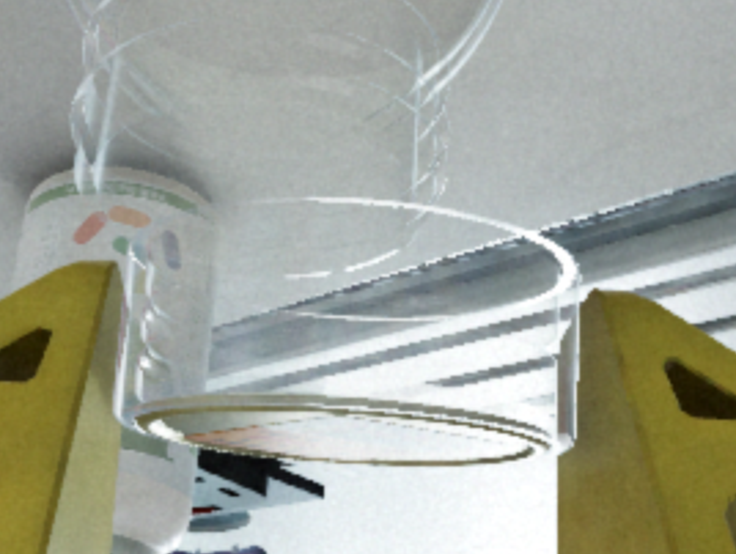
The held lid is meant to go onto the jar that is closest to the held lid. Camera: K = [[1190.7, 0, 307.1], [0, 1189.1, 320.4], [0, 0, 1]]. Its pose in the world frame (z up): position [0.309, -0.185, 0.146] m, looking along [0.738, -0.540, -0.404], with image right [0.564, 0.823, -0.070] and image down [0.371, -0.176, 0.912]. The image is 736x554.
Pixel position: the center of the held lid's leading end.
(351, 269)
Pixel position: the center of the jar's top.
(254, 199)
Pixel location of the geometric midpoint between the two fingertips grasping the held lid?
(349, 291)
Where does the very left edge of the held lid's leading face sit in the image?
(129, 252)
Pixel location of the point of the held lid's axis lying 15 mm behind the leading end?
(341, 440)
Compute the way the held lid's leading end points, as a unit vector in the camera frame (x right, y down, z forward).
[0.07, -0.97, 0.22]
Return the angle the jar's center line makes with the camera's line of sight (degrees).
61 degrees
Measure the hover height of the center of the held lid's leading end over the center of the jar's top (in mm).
7.9 mm
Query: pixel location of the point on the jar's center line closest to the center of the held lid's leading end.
(246, 276)
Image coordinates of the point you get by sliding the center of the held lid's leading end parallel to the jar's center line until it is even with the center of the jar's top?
(356, 191)
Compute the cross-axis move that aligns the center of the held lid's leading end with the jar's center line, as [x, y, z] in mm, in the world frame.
[-3.0, -9.3, 0.0]
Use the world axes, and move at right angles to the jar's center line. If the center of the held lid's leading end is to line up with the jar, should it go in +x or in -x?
-x
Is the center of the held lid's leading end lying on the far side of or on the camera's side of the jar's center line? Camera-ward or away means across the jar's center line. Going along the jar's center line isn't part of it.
camera's side
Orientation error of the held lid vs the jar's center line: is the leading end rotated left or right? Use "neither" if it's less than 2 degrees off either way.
neither
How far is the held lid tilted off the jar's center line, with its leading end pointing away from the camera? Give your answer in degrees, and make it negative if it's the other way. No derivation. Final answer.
-11
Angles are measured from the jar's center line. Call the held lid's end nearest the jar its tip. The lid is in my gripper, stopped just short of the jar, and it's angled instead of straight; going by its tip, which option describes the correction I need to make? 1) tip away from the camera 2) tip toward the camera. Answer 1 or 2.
1
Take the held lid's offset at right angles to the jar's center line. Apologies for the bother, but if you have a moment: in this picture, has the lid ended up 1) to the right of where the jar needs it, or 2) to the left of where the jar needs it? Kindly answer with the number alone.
1
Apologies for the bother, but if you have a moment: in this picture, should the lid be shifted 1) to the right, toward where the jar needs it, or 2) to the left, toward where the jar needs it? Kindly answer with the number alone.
2
